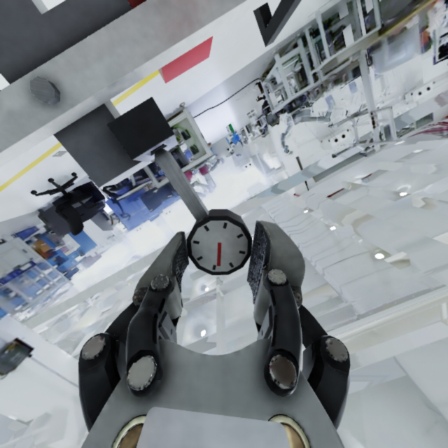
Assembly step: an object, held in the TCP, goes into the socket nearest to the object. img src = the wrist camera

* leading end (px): (159, 150)
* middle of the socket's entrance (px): (157, 149)
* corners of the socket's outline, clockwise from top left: (147, 153), (164, 143), (166, 145), (151, 155)
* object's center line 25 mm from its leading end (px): (182, 185)
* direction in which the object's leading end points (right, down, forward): [-0.52, -0.81, -0.26]
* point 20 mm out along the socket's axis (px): (176, 177)
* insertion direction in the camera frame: [-0.49, -0.80, -0.36]
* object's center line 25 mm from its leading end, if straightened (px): (182, 185)
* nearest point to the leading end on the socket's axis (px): (158, 151)
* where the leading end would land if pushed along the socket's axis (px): (157, 148)
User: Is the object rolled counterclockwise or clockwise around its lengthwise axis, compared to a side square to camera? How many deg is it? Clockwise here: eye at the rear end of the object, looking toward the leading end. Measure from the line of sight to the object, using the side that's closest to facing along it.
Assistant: Can't tell exactly from this view: probably between 0° and 32° counterclockwise. I'd look again from closer, or from another side.
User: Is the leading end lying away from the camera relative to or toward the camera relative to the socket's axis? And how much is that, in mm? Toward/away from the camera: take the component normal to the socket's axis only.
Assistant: Can't tell exactly from this view: somewhere between 14.0 mm toward and 1.0 mm away. I'd look again from closer, or from another side.
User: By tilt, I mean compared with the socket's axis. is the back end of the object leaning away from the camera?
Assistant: no
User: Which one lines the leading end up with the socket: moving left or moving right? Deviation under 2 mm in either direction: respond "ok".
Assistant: ok
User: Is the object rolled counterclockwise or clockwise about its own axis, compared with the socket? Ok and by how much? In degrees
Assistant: Can't tell exactly from this view: somewhere between 11° clockwise and 21° counterclockwise. I'd look again from closer, or from another side.
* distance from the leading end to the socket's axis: 3.8 mm
